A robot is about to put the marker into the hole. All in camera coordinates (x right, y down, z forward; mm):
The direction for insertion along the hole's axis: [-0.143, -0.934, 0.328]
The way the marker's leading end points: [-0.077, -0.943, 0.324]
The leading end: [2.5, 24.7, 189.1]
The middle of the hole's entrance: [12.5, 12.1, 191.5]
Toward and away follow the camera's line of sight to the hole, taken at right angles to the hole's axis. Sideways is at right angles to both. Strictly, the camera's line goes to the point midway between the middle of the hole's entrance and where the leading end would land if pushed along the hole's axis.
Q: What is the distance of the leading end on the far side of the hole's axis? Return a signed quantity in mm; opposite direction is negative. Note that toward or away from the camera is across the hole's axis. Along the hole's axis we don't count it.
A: 1

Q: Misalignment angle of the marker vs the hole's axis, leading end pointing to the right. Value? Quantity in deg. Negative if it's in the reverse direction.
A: 4

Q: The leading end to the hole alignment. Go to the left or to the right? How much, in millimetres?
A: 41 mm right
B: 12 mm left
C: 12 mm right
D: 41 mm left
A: C
